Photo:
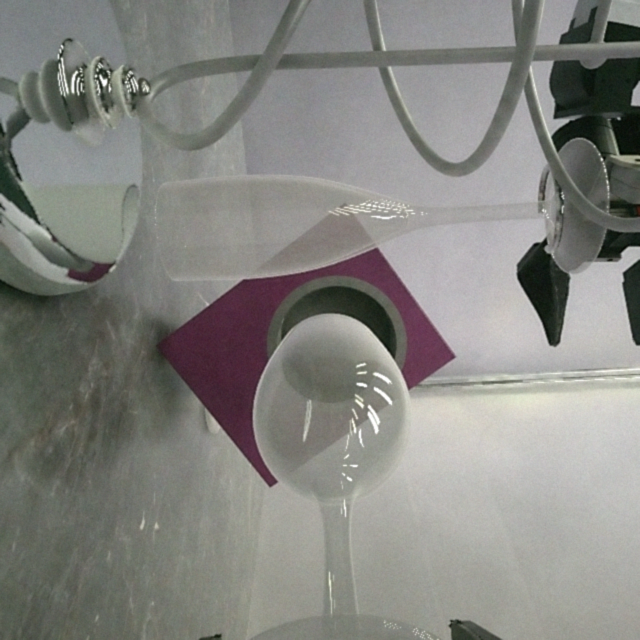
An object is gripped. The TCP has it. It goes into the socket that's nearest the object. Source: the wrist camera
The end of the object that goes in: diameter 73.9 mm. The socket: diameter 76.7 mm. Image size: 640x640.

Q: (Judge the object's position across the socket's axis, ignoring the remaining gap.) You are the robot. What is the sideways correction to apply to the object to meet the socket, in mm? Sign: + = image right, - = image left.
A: +4.6 mm

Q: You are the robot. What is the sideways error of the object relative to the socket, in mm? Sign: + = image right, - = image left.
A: -4.6 mm

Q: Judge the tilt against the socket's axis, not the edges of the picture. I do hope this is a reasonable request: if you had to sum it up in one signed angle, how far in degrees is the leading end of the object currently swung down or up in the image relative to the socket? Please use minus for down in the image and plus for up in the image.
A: +14°

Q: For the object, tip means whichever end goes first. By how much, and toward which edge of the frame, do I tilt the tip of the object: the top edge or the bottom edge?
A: 14° toward the bottom edge

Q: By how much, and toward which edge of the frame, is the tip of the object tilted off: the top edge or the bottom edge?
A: 14° toward the top edge

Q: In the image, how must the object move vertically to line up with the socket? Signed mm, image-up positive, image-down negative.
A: +3.9 mm

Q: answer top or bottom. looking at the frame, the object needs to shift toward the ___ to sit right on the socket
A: top
